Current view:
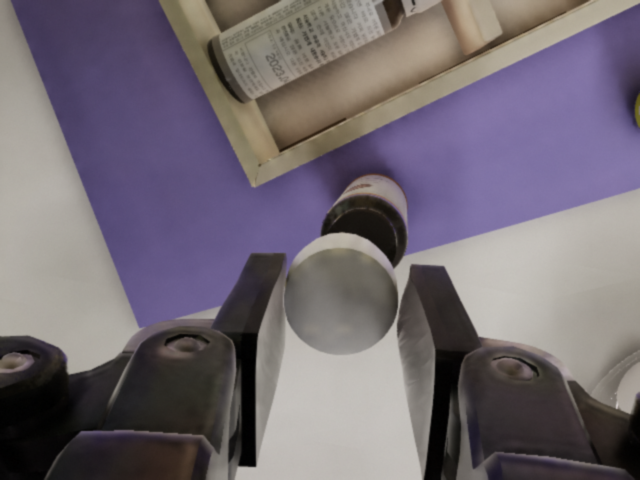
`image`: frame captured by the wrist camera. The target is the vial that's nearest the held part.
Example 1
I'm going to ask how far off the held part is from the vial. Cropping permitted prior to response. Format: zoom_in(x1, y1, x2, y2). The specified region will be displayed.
zoom_in(270, 200, 440, 370)
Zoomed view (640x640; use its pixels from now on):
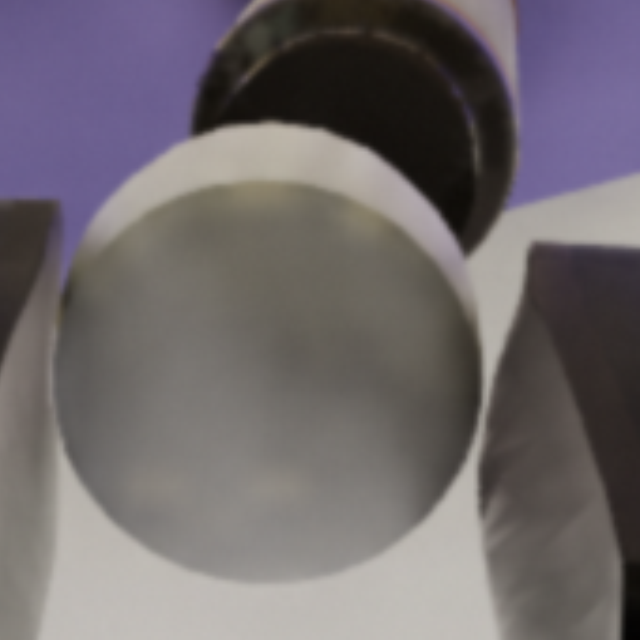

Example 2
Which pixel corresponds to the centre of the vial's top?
(341, 174)

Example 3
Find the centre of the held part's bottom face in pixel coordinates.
(269, 304)

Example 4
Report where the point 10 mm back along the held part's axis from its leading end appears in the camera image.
(265, 364)

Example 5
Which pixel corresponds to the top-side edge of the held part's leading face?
(271, 120)

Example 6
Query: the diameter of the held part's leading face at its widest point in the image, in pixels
376

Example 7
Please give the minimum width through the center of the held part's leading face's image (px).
356

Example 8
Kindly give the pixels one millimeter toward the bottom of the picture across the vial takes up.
14.3

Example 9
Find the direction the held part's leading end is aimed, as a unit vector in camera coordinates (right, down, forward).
[0.06, -0.23, 0.97]

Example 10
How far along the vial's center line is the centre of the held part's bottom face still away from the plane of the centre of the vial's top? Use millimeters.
Unclear when looking along the axis: roughly 23 to 38 mm. A look from the side would help.

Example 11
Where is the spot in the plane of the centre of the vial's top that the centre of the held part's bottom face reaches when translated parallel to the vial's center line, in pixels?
(313, 184)

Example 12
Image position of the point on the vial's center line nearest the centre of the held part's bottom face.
(303, 292)
